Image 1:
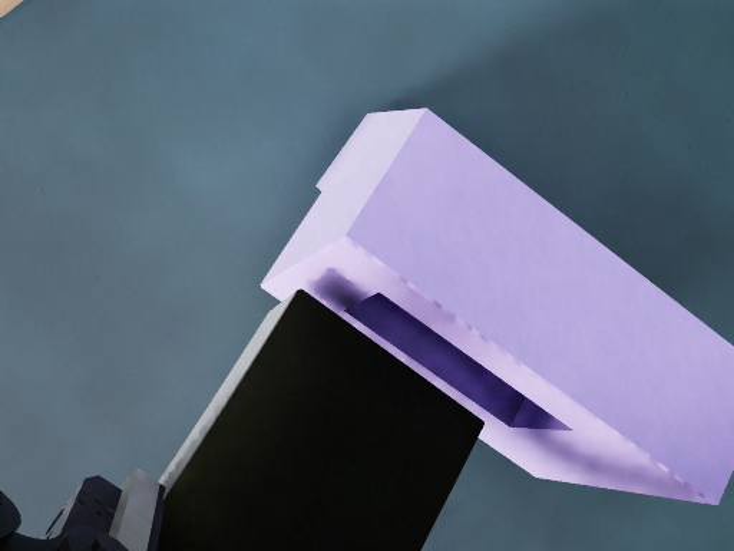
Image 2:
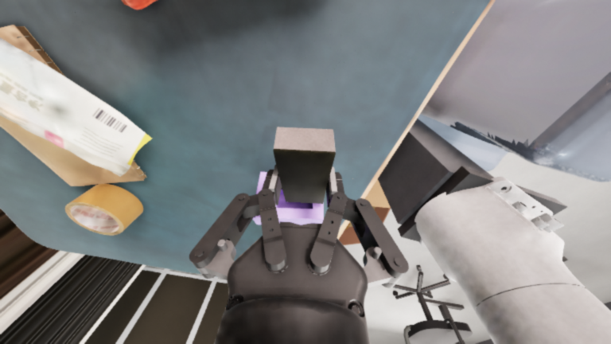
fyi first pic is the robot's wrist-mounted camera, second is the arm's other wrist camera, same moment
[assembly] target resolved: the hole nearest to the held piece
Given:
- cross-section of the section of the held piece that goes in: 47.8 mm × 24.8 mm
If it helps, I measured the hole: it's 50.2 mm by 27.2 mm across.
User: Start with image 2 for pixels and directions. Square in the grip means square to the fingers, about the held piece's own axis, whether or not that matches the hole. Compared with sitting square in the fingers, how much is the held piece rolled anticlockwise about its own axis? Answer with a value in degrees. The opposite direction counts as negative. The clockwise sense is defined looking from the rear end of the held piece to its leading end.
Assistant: -1
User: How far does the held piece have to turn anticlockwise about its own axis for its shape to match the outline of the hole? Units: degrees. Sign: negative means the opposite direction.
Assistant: 1
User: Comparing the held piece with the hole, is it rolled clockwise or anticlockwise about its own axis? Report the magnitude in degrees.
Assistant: 1° clockwise
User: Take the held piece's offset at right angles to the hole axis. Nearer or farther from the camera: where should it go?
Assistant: nearer
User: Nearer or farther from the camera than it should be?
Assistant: farther
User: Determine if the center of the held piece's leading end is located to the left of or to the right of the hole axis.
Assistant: Right
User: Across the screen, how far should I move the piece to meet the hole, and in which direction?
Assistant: 15 mm to the left
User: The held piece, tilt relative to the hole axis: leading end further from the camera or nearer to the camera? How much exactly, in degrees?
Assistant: 4° further
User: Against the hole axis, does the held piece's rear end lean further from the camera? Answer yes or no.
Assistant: No
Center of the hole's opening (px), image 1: [450, 366]
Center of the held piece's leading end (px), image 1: [372, 361]
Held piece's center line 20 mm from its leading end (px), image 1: [323, 443]
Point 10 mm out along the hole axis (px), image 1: [428, 406]
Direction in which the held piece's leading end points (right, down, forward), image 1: [0.50, -0.79, 0.36]
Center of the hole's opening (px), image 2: [294, 198]
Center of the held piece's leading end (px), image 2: [304, 193]
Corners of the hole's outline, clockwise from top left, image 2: [276, 189], [313, 190], [312, 208], [274, 207]
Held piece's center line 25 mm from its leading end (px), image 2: [305, 185]
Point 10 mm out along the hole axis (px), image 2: [293, 195]
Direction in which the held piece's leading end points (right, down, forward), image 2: [0.00, 0.49, 0.87]
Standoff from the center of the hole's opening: 8 mm
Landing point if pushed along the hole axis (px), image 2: [305, 196]
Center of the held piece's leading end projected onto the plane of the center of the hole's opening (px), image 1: [391, 329]
